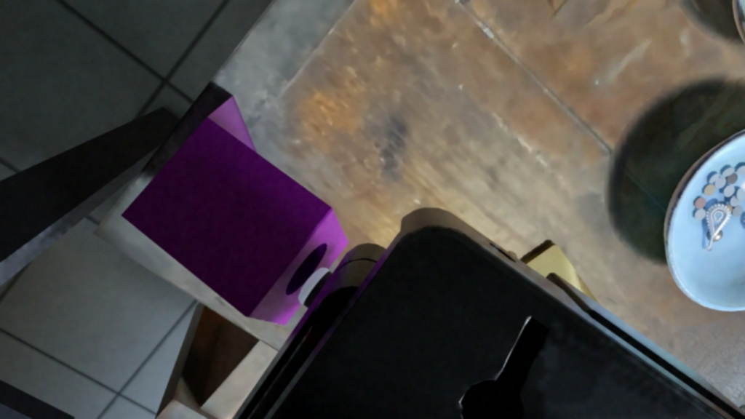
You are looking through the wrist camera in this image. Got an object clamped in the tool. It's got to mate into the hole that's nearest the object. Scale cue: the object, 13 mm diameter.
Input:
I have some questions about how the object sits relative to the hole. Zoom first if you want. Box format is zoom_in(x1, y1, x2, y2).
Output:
zoom_in(230, 190, 360, 320)
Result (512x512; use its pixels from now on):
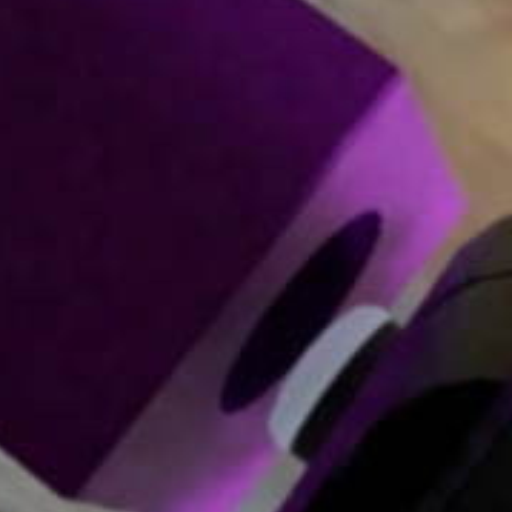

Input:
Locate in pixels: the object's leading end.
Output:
[305, 357]

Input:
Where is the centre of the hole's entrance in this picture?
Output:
[303, 312]

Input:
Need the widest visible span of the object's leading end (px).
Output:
158

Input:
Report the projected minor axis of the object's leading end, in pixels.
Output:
23

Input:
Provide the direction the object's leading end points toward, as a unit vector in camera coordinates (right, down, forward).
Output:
[-0.80, -0.59, 0.13]

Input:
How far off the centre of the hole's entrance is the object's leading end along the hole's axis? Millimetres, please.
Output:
1.3 mm

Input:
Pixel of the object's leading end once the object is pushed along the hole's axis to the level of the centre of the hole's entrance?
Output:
[292, 347]

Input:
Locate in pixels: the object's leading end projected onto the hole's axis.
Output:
[316, 322]

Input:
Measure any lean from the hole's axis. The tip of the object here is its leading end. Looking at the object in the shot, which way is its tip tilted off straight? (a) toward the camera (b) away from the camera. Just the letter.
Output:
a

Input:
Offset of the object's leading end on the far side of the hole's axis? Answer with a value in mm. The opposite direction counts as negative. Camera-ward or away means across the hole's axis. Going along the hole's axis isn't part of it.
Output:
4.6

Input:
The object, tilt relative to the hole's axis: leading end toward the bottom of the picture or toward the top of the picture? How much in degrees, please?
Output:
0°

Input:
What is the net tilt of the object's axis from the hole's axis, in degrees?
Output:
4
